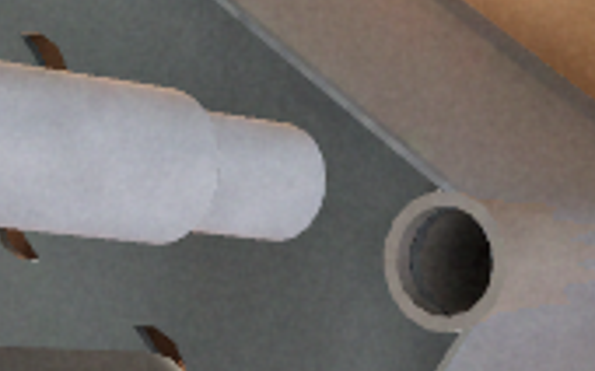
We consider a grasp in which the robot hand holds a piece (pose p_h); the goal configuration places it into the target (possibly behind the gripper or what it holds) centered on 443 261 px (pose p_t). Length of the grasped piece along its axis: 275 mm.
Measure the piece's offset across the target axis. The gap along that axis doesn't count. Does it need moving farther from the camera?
Yes.
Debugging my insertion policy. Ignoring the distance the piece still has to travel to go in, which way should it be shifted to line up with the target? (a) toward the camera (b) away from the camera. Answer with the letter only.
b
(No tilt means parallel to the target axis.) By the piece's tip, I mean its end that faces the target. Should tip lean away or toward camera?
away
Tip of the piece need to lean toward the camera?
No
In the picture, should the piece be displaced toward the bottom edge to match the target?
Yes
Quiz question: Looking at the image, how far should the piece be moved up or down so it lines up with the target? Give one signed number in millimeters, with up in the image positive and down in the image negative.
-9 mm
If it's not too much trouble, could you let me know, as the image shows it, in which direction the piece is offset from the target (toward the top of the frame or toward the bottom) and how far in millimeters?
Toward the top of the frame, 9 mm
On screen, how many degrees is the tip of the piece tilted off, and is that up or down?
4°, down
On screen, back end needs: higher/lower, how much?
Lower, 4°
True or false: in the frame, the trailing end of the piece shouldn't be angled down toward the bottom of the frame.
False
